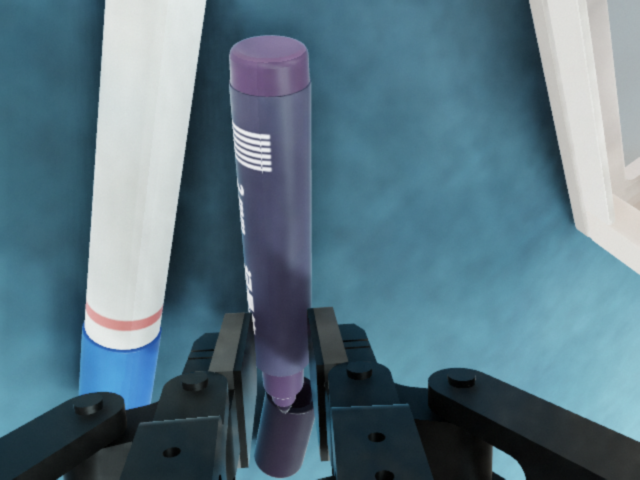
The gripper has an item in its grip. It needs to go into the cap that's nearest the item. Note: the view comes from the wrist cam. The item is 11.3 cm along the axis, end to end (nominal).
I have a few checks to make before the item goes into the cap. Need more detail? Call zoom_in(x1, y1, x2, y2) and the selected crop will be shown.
zoom_in(190, 300, 370, 480)
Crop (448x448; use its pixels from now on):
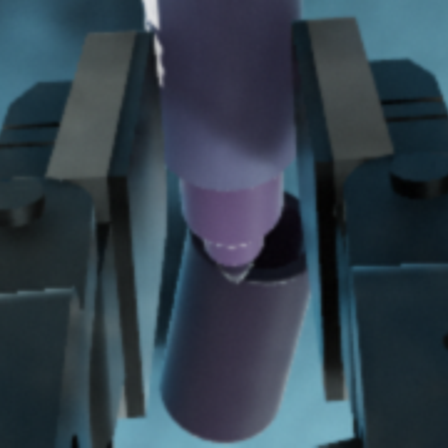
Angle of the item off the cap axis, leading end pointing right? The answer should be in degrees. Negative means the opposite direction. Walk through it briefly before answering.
Leading end at (235, 277)
30 mm back along its center line: (228, 107)
If it were straight, that would be at (277, 92)
The difference has a component of 43.8 px left
At about 8.9 px/mm, that's 43.8 / 8.9 = 4.9 mm
Its tail end leans asin(4.9 / 30) = 9° that way, so its leading end points right
=> 9
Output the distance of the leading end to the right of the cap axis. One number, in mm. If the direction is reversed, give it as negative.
-1.4
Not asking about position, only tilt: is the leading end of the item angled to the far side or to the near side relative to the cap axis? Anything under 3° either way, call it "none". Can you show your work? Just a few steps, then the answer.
If it were straight, the item would be seen about 44° from end-on
It's seen about 37° from end-on
Its tail end leans 44 - 37 = 7° to the near side, so its leading end points to the far side
=> Far side
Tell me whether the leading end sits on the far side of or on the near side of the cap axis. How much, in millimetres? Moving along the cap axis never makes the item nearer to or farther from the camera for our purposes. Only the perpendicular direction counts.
9.5 mm to the near side
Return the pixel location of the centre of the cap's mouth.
(257, 230)
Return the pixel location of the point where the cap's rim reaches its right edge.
(305, 241)
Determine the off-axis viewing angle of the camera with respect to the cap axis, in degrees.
45
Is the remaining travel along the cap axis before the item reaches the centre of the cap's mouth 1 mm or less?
Yes
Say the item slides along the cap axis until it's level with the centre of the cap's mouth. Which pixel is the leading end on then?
(234, 282)
